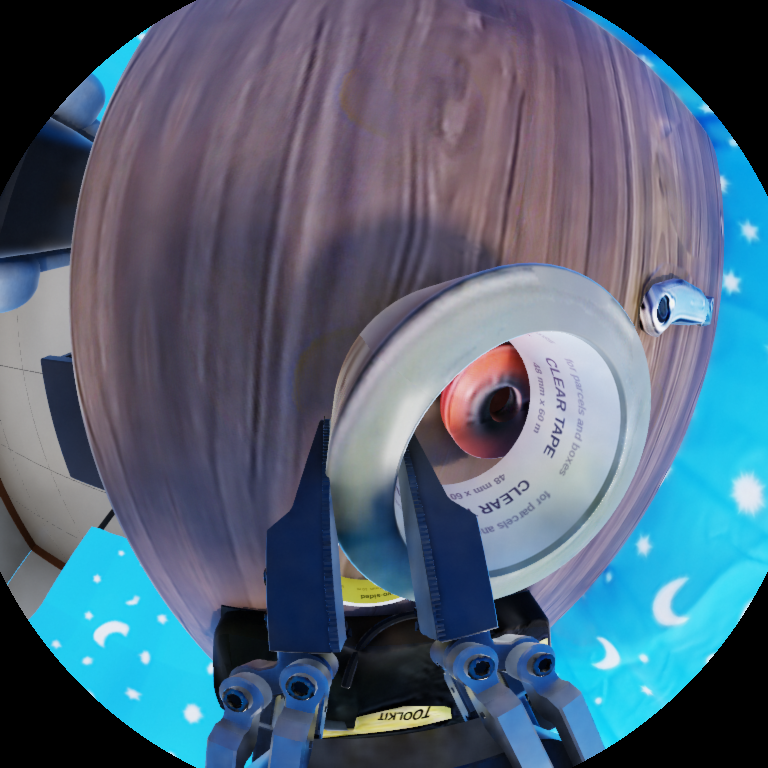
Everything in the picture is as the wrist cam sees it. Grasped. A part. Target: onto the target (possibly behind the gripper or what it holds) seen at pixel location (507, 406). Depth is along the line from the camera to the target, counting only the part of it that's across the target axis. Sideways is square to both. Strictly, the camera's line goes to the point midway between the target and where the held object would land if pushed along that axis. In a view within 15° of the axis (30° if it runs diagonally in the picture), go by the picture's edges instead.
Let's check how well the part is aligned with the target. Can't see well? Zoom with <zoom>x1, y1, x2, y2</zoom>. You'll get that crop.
<zoom>240, 160, 650, 570</zoom>
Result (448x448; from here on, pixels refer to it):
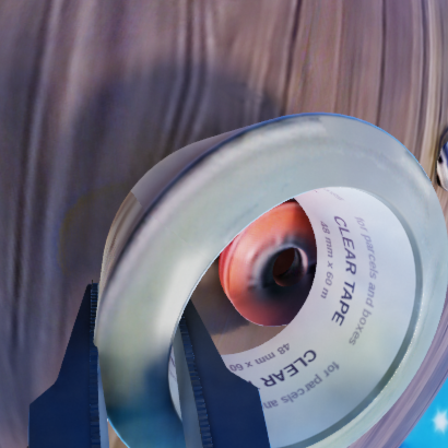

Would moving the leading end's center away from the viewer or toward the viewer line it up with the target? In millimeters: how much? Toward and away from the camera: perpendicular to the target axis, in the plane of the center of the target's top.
away, 28 mm

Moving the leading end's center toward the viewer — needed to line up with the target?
no

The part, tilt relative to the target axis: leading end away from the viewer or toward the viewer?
away

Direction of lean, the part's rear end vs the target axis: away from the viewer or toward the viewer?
toward

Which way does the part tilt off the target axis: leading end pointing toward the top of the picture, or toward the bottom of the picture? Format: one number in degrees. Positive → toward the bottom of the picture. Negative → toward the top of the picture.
+4

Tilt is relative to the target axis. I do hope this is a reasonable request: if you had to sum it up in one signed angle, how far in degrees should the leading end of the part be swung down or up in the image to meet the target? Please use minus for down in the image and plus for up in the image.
+4°
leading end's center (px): (238, 273)
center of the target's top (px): (292, 268)
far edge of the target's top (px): (324, 302)
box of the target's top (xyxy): [228, 200, 344, 327]
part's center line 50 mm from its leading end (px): (298, 324)
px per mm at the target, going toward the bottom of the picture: 2.0
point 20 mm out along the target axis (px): (313, 286)
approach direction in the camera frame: [-0.13, -0.32, 0.94]
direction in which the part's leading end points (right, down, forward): [-0.13, -0.23, 0.97]
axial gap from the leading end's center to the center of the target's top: 9 mm
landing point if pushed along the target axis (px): (232, 265)
